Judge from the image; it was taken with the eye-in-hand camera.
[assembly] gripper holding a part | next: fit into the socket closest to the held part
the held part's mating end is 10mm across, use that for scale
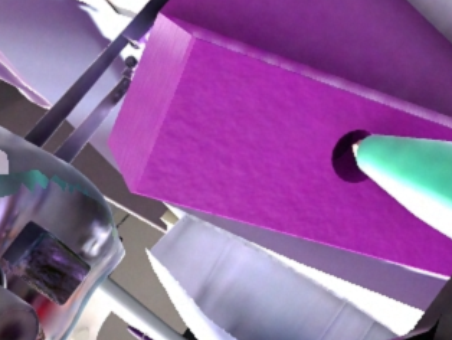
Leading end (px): (354, 146)
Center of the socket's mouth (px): (357, 156)
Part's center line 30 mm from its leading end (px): (423, 175)
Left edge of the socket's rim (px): (331, 159)
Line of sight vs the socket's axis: 26°
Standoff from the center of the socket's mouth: 2.3 mm
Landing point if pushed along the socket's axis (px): (351, 143)

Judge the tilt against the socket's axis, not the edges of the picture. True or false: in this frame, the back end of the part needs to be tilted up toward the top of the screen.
False

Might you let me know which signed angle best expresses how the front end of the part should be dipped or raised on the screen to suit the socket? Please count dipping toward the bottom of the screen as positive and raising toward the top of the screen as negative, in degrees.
-4°

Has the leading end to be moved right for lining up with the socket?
Yes

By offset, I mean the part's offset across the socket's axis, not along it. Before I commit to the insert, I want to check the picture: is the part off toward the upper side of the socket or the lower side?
It's off toward the upper side in the picture.

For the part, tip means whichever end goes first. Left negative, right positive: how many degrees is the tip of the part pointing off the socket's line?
-4°

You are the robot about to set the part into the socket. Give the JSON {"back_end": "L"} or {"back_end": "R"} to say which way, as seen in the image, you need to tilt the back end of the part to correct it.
{"back_end": "L"}
